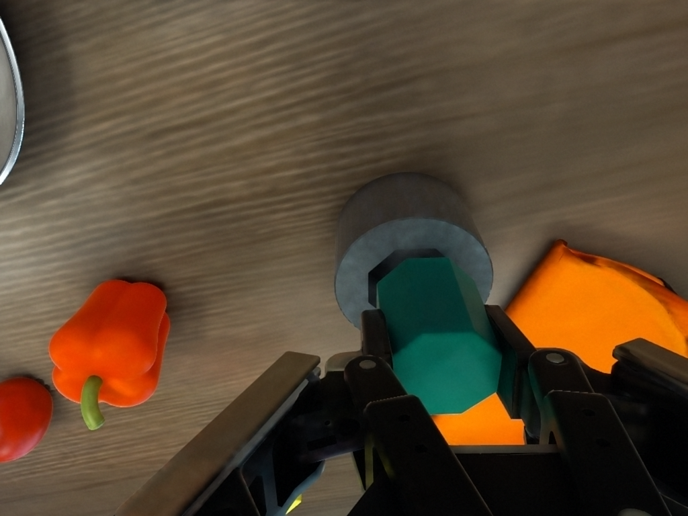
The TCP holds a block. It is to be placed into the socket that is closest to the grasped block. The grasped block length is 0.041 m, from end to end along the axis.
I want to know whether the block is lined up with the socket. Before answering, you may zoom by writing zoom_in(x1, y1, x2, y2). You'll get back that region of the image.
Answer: zoom_in(300, 140, 530, 370)
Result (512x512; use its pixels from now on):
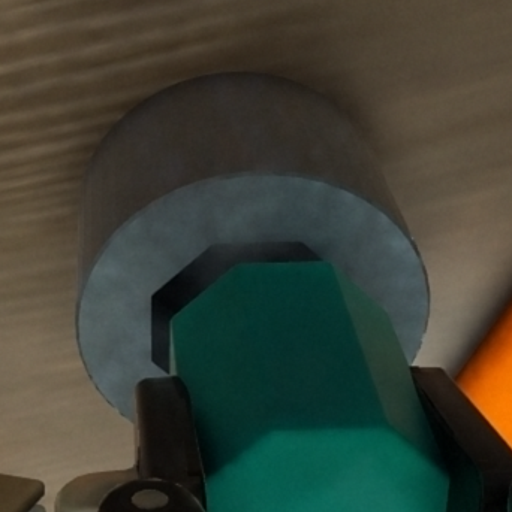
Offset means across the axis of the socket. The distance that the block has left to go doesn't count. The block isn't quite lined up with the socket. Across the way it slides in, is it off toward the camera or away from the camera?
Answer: toward
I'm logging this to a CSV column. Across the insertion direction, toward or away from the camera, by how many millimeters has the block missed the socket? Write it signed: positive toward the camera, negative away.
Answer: 5
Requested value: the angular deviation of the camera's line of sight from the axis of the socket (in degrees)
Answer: 38°
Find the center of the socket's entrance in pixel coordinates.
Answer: x=251, y=326
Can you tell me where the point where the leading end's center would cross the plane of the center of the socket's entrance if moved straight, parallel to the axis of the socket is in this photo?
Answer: x=265, y=303
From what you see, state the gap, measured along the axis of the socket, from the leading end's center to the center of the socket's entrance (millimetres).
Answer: 14 mm
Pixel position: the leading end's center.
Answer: x=276, y=349
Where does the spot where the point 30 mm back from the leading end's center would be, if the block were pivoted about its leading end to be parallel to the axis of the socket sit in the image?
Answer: x=304, y=475
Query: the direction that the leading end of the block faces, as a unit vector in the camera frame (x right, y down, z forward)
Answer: [-0.01, -0.54, 0.84]
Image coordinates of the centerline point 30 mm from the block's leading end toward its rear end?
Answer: x=305, y=473
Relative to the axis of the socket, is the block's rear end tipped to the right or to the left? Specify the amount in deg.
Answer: right, 1°
